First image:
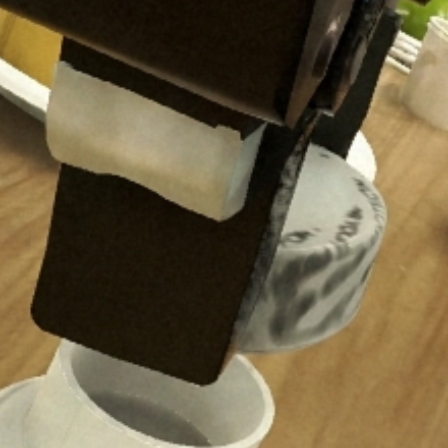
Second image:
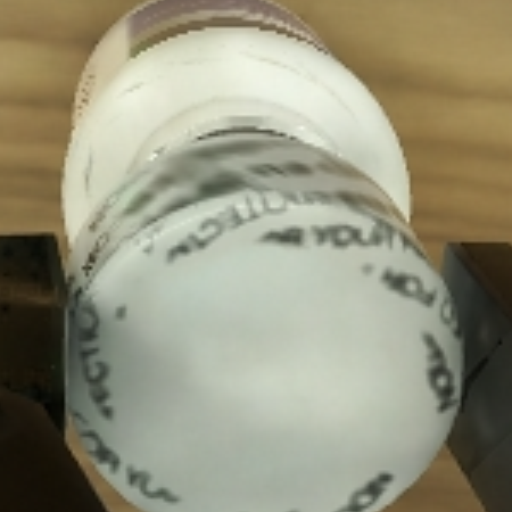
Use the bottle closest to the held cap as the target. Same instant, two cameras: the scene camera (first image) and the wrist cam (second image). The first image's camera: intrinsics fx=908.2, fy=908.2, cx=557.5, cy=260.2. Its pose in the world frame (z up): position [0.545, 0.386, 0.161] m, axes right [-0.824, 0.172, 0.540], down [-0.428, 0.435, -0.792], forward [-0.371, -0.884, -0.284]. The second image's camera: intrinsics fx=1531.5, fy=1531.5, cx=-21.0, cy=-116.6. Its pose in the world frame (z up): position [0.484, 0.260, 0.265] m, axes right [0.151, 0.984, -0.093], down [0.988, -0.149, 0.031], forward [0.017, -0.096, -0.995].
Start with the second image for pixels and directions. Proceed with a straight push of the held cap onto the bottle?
No. Swing the held cap's tail end 13.4° nearer to the camera, pivoting on its leading end. Move the held cap 2.4 mm to the right. Then slide it straight on.
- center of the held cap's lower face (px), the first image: (222, 277)
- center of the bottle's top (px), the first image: (173, 378)
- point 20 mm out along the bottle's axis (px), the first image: (234, 269)
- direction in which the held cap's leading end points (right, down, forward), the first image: [-0.35, 0.85, 0.40]
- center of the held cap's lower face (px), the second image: (240, 292)
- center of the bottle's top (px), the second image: (248, 243)
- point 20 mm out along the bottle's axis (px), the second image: (263, 292)
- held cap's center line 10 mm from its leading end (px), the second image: (256, 341)
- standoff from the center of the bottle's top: 16.9 mm
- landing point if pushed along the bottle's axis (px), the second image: (229, 251)
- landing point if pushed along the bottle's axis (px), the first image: (172, 367)
